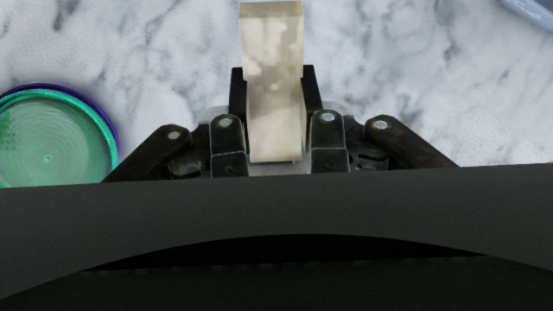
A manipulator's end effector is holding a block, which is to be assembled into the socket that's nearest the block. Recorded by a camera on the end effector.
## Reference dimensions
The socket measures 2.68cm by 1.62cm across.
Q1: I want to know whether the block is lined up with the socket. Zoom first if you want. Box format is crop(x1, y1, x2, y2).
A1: crop(150, 0, 370, 220)
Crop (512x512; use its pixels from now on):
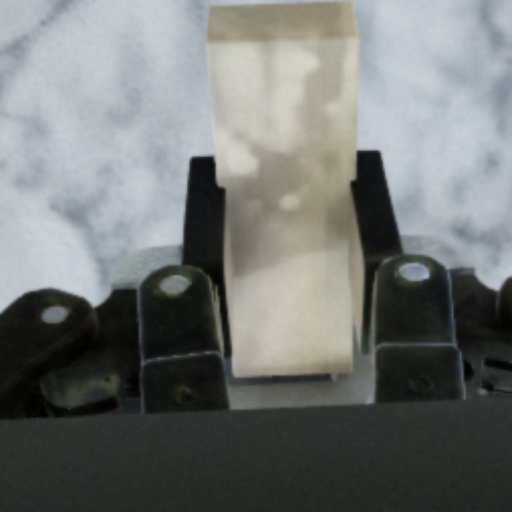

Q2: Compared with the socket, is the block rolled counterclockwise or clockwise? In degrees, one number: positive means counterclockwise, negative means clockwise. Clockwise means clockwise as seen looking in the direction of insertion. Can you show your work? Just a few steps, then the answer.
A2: Across its leading end, its midline runs from (233, 355) to (349, 351)
Matched to the socket, that would run from (233, 356) to (349, 350)
So it's rolled about 2° clockwise
=> -2

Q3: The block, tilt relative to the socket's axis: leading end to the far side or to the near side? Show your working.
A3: Leading end at (291, 353)
50 mm back along its center line: (285, 151)
If it were straight, that would be at (286, 163)
The difference has a component of 12.2 px to the far side
At about 3.19 px/mm, that's 12.2 / 3.19 = 3.8 mm
Its rear end leans asin(3.8 / 50) = 4° that way, so its leading end points to the near side
=> near side

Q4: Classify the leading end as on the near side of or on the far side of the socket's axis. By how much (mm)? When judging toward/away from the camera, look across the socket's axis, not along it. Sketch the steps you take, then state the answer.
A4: Leading end at (291, 353), socket at (273, 356)
Gap along the axis ≈ 1.2 mm
Pushed straight in, it lands at (291, 357)
Its miss has a component of 1.3 px to the near side
Scale that way ≈ 3.29 px/mm
Offset = 1.3 / 3.29 = 0.4 mm
=> 0.4 mm to the near side

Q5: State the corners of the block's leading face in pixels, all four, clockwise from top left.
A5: (233, 333), (347, 329), (352, 373), (233, 378)

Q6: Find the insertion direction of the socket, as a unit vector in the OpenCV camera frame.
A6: [0.02, 0.69, 0.72]
